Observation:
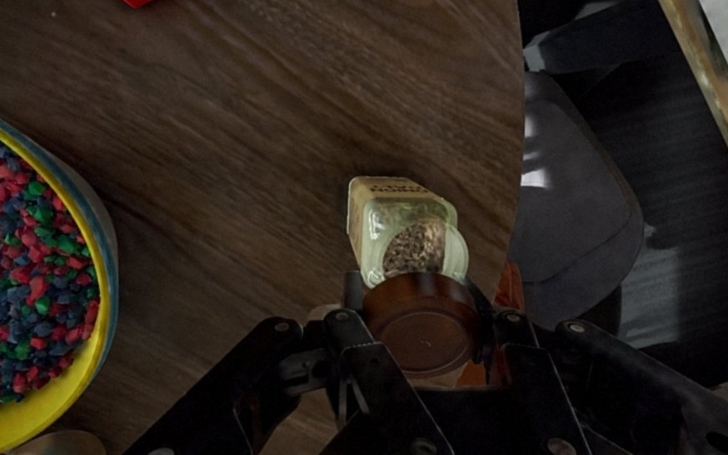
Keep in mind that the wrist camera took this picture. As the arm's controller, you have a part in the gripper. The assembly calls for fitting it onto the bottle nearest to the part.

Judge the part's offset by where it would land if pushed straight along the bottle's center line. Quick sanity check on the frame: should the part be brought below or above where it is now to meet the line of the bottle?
Above
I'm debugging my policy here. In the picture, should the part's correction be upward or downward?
Upward
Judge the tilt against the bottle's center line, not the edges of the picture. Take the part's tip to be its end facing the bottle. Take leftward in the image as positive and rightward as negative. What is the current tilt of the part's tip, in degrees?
-6°
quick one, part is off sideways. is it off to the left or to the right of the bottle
to the left
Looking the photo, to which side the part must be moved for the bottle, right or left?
Right
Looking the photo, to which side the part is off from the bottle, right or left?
Left
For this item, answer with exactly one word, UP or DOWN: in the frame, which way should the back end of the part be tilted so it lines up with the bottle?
UP
